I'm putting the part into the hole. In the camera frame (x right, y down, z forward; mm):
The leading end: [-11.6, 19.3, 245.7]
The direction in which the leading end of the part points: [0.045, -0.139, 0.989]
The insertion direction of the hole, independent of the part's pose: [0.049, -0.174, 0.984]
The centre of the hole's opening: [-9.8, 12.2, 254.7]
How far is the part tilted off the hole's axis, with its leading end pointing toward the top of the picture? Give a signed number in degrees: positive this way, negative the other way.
-2

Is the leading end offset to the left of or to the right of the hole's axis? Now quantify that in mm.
Left, 1.3 mm

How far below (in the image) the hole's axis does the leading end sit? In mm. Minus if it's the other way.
5.5
